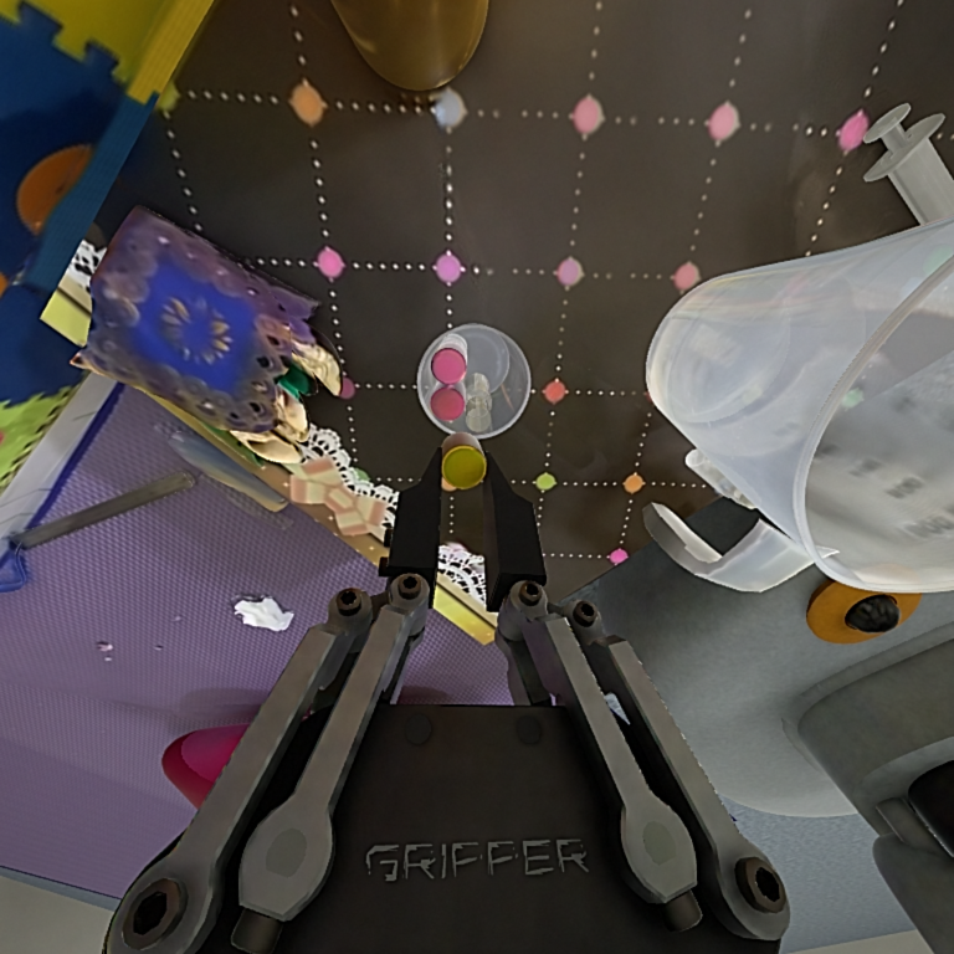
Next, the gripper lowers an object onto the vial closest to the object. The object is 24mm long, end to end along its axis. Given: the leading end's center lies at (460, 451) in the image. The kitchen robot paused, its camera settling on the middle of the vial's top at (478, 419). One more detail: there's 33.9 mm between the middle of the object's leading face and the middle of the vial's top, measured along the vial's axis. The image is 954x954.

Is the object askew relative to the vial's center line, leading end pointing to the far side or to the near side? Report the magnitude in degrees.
Far side, 9°
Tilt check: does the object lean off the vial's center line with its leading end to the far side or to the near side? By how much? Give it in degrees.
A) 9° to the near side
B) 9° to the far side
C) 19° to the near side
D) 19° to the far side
B
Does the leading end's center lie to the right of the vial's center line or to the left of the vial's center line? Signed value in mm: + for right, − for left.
-7.8
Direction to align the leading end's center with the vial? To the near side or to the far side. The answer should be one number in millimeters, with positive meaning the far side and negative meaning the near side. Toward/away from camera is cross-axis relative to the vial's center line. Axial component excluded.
-2.8
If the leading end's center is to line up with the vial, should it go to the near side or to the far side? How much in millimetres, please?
Near side, 2.8 mm
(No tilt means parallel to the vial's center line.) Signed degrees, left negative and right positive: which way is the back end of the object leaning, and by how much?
+4°
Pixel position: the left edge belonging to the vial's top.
(465, 419)
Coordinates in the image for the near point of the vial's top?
(478, 407)
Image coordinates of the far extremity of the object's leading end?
(461, 471)
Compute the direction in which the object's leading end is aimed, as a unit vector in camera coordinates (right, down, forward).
[-0.09, -0.31, 0.95]
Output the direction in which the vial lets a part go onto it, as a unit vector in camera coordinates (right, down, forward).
[-0.01, -0.45, 0.89]
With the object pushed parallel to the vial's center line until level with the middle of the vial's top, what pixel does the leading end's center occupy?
(462, 425)
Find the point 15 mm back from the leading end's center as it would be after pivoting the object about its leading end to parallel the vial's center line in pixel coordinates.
(460, 467)
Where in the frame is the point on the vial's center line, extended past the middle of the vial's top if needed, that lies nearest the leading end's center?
(479, 445)
